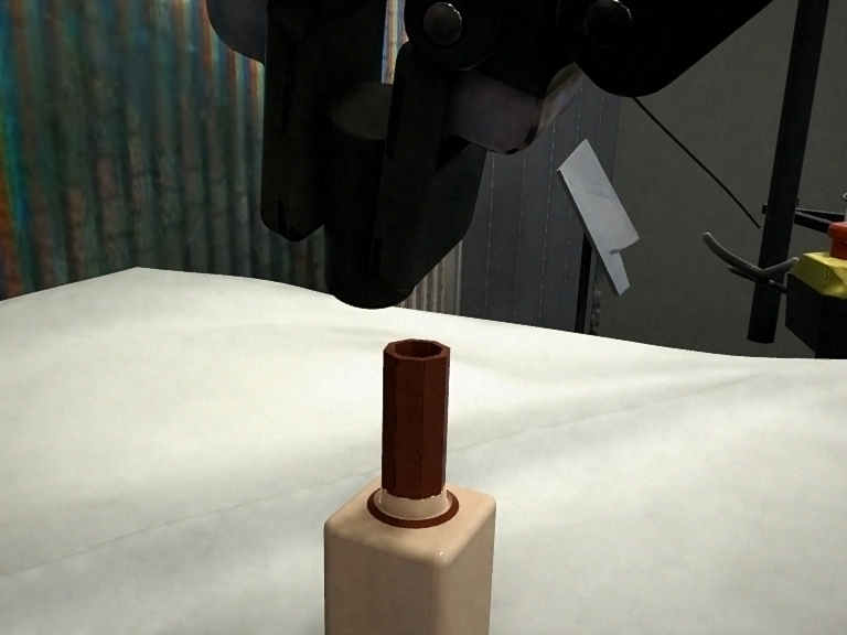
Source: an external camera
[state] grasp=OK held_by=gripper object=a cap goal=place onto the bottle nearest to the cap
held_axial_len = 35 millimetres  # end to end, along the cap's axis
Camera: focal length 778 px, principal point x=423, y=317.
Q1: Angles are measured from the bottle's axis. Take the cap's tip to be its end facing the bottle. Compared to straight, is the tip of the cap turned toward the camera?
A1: No
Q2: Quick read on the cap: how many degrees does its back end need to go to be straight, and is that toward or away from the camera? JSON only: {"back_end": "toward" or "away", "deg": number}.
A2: {"back_end": "away", "deg": 29}
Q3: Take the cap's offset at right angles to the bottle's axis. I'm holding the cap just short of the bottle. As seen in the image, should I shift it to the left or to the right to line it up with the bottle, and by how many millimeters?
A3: To the right, 9 mm
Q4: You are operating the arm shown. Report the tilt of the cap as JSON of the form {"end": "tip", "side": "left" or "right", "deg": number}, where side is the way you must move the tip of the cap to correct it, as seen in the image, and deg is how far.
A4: {"end": "tip", "side": "right", "deg": 3}
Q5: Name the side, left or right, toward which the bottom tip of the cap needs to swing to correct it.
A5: right
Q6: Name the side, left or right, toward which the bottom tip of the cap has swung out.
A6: left
